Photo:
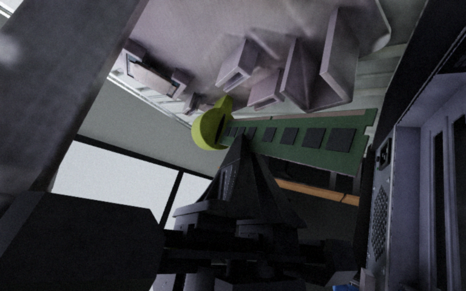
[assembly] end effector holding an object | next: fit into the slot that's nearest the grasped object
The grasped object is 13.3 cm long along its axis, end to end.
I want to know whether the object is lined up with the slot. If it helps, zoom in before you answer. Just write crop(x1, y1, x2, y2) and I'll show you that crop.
crop(210, 60, 330, 180)
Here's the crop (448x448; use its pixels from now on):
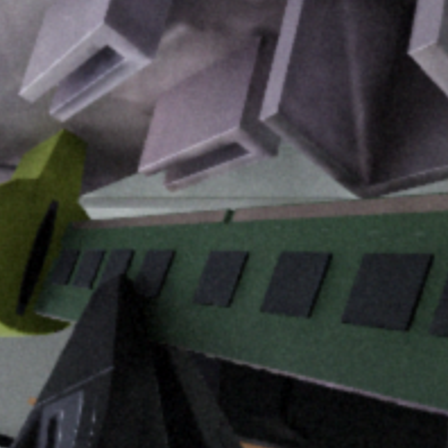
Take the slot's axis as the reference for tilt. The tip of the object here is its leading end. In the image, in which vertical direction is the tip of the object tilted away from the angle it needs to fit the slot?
Up
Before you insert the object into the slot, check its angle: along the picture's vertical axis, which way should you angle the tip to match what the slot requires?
Down
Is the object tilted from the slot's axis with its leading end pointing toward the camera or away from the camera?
away
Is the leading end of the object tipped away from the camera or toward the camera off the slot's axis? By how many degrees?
6° away
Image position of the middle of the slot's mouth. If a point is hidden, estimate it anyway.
(37, 256)
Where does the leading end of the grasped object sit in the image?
(52, 267)
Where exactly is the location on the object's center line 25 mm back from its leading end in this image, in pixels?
(92, 270)
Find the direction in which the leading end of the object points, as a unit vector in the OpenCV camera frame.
[-0.48, -0.11, 0.87]
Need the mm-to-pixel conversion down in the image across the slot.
3.3
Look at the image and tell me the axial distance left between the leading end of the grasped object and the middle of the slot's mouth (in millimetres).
5
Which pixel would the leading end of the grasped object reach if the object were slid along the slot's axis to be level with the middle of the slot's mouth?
(45, 269)
